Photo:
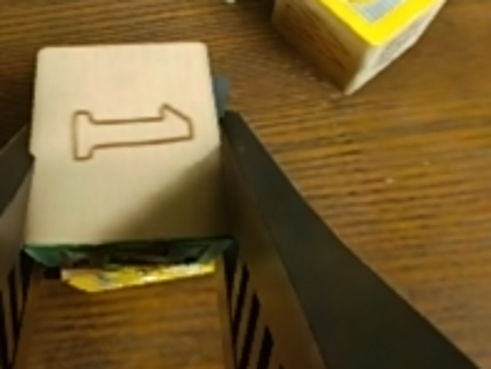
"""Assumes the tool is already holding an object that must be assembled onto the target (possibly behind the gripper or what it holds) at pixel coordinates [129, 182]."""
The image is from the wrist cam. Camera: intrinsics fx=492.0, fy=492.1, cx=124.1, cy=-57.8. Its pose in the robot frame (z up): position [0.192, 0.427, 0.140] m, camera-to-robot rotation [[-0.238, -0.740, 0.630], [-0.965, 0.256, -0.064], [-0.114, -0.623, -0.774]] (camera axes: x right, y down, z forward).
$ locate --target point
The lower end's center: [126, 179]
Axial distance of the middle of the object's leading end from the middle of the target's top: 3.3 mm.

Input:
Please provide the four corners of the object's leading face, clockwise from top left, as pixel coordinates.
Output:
[57, 108], [190, 103], [210, 264], [49, 271]
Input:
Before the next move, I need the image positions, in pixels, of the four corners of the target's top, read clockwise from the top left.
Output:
[55, 122], [185, 100], [218, 254], [62, 282]
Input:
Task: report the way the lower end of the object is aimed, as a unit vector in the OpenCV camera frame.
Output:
[0.01, 0.63, 0.78]
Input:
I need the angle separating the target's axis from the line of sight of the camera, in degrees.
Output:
14
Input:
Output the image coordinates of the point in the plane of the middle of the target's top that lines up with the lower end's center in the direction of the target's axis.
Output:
[128, 183]
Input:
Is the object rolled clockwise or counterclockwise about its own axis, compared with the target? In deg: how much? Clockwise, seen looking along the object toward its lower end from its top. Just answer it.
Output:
6° clockwise
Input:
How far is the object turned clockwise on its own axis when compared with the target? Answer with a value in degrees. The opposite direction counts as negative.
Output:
6
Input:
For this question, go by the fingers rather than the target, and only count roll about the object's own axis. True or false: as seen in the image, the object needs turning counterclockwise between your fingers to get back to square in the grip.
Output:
False
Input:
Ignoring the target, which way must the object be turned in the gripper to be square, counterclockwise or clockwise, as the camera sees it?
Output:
It must be turned clockwise in the gripper.
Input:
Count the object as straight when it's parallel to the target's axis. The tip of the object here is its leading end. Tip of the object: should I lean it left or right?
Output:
Right.
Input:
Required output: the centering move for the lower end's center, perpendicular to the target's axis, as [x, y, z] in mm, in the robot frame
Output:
[0.1, -0.2, 0.0]
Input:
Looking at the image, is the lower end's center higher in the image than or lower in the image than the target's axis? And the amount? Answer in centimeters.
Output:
0.02 cm lower
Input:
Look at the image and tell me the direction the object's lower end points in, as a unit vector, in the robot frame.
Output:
[0.02, 0.10, -0.99]
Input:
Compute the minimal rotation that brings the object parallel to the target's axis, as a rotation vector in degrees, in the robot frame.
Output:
[-6, 1, 0]
